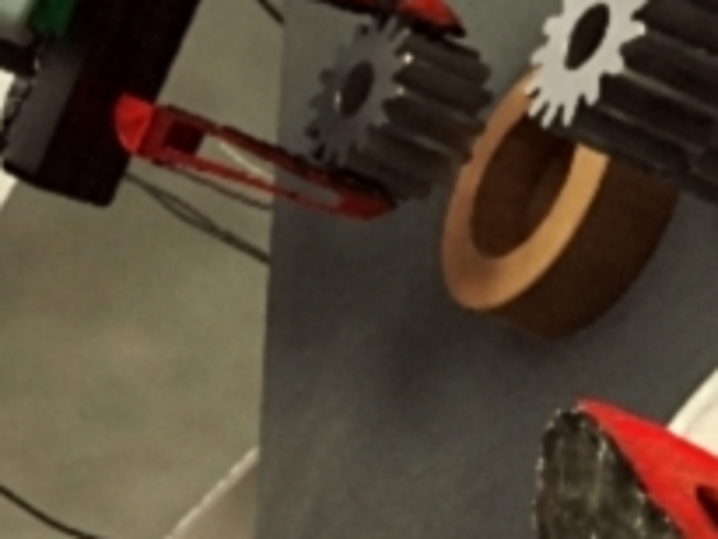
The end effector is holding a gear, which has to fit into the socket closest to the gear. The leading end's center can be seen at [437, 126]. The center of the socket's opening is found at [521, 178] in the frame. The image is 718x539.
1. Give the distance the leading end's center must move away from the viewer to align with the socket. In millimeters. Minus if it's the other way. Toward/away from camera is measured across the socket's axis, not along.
-3
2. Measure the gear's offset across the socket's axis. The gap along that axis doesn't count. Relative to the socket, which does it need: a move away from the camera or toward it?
toward
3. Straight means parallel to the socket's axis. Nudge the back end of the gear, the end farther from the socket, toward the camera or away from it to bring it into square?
Away from it
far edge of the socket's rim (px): [487, 162]
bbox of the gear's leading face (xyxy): [385, 49, 494, 203]
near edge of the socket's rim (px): [560, 195]
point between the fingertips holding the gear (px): [428, 120]
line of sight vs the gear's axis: 59°
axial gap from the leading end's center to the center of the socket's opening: 24 mm
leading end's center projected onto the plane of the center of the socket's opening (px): [522, 163]
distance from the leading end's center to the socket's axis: 5 mm
